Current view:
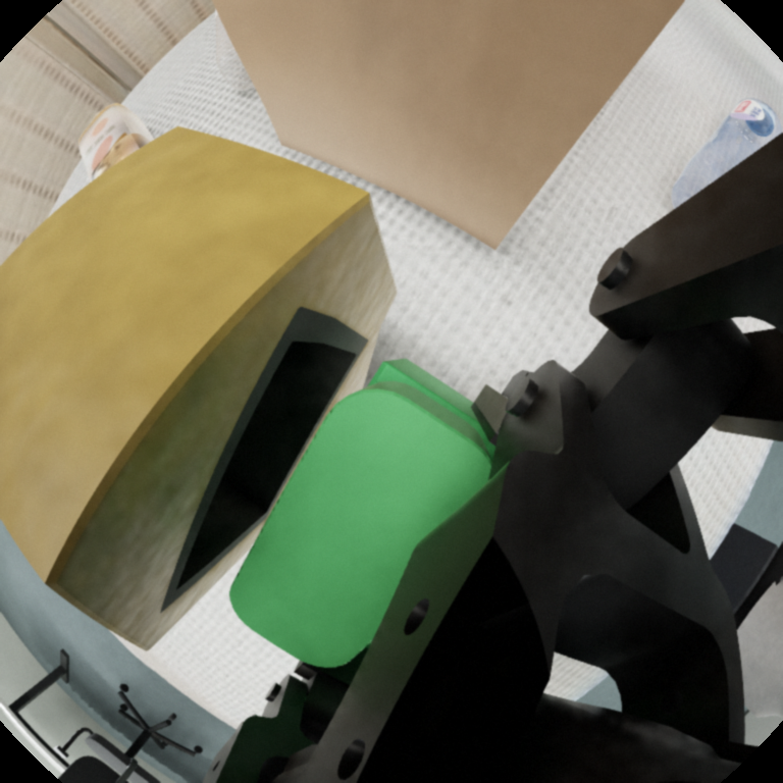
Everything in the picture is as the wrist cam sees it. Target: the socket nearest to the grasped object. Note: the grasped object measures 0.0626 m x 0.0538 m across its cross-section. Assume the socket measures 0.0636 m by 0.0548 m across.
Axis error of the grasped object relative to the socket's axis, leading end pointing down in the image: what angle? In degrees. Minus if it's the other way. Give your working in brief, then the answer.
Leading end at (319, 469)
20 mm back along its center line: (389, 516)
If it were straight, that would be at (390, 514)
The difference has a component of 2.4 px down in the image
At about 4.16 px/mm, that's 2.4 / 4.16 = 0.6 mm
Its rear end leans asin(0.6 / 20) = 2° that way, so its leading end points up in the image
Final answer: -2
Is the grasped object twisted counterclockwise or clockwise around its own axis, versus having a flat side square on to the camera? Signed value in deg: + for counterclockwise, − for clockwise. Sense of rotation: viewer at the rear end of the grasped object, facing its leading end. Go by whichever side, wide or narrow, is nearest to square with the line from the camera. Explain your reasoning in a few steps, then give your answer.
Across its leading end, its midline runs from (269, 552) to (388, 356)
Square to the camera, that would run from (249, 572) to (390, 367)
So it's rolled about 27° counterclockwise
Final answer: 27
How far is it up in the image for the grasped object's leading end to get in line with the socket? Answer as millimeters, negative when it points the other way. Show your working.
Leading end at (319, 469), socket at (273, 458)
Gap along the axis ≈ 11.5 mm
Pushed straight in, it lands at (279, 443)
Its miss has a component of 16.0 px up in the image
Scale that way ≈ 4.0 px/mm
Offset = 16.0 / 4.0 = 4.0 mm
Final answer: -4.0
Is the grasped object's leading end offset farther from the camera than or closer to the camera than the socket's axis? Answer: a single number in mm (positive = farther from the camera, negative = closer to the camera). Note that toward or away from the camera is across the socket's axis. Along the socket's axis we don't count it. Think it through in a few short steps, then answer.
Leading end at (319, 469), socket at (273, 458)
Gap along the axis ≈ 11.5 mm
Pushed straight in, it lands at (279, 443)
Its miss has a component of 3.3 px closer to the camera
Scale that way ≈ 0.91 px/mm
Offset = 3.3 / 0.91 = 3.6 mm
Final answer: -3.6
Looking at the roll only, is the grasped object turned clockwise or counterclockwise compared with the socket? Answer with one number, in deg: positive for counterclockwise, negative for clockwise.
5
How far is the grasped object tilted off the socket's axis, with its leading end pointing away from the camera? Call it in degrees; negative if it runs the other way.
1
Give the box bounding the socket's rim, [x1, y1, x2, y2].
[174, 334, 357, 593]
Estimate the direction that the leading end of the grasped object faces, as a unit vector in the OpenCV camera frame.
[-0.84, -0.55, 0.06]
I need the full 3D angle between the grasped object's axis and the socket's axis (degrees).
2
